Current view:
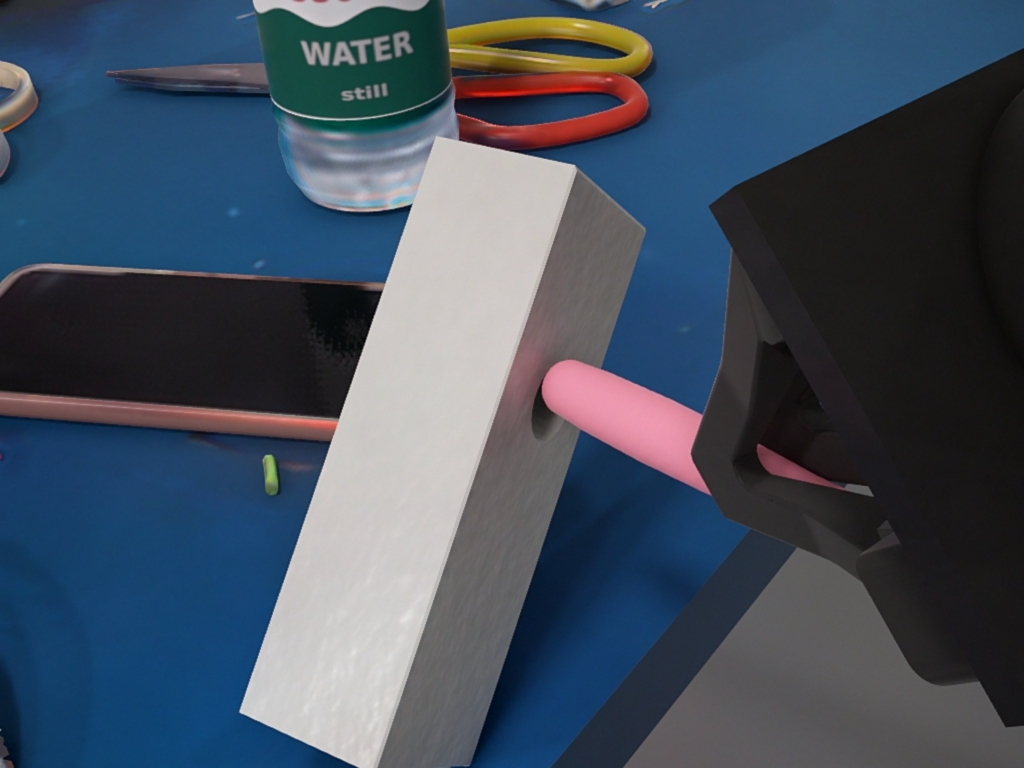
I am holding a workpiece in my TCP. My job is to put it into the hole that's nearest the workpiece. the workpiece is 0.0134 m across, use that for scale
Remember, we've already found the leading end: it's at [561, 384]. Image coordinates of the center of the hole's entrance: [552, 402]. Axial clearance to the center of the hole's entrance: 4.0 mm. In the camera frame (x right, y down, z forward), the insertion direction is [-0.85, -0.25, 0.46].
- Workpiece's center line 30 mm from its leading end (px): [656, 431]
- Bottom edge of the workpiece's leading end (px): [551, 410]
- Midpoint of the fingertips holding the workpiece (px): [736, 459]
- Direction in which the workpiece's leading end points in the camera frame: [-0.60, -0.30, 0.74]
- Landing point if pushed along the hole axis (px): [544, 379]
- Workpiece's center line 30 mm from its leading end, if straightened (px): [690, 422]
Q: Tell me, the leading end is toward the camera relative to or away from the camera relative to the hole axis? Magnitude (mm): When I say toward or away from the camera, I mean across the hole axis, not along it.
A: Toward, 6.9 mm
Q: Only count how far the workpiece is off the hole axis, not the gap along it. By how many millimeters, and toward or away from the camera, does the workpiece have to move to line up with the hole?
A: 6.9 mm away from the camera.
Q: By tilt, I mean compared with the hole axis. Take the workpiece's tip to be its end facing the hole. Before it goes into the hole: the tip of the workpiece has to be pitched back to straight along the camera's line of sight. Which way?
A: Toward the lens
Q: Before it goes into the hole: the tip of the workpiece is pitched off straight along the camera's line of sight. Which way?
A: Away from the lens
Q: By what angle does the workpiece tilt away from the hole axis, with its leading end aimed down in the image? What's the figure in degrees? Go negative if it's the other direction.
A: -7
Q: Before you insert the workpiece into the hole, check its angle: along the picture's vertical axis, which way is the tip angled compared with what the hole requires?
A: Up
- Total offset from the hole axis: 8.1 mm
